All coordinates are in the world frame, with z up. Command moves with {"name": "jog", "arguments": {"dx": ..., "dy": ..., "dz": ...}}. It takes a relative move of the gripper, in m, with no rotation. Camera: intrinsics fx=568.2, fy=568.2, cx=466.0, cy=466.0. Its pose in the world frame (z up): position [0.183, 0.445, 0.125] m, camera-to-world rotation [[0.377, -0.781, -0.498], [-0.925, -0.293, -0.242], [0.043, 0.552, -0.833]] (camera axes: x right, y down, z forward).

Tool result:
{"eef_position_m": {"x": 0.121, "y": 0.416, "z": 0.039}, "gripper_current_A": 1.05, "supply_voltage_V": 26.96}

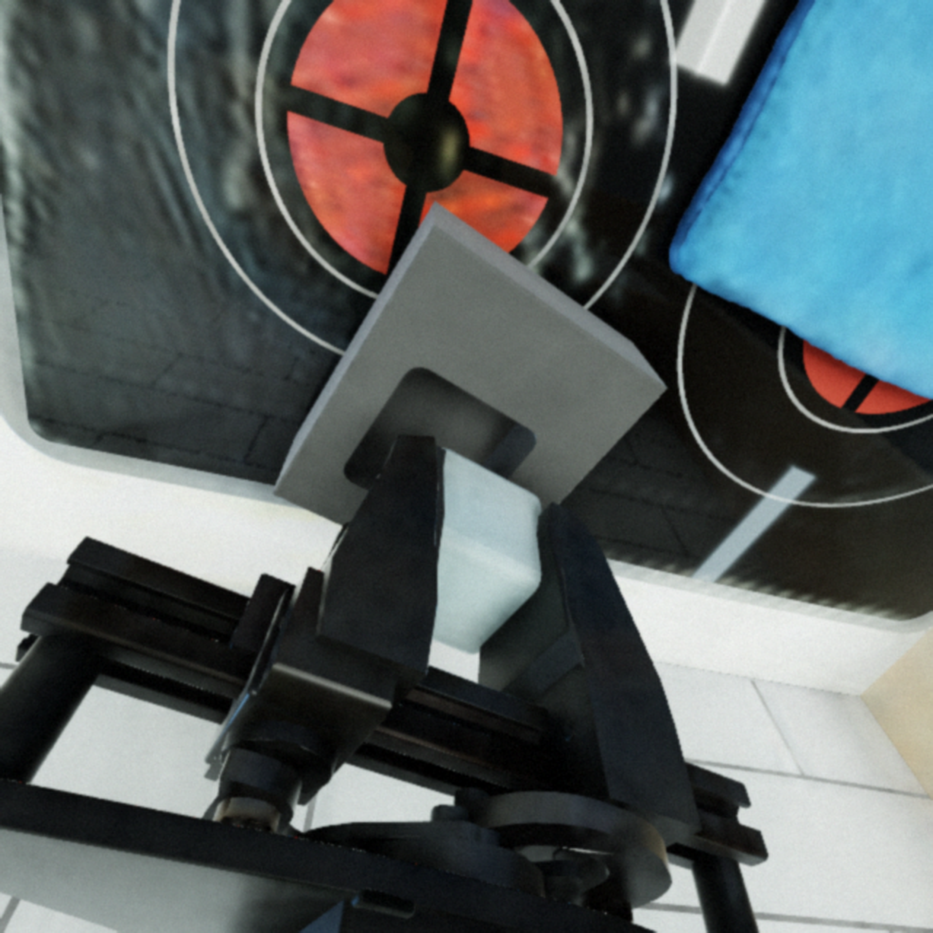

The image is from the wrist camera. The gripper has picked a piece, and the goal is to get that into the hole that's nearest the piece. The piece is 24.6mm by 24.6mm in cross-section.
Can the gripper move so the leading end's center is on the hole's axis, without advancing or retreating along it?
{"name": "jog", "arguments": {"dx": 0.007, "dy": 0.007, "dz": 0.000}}
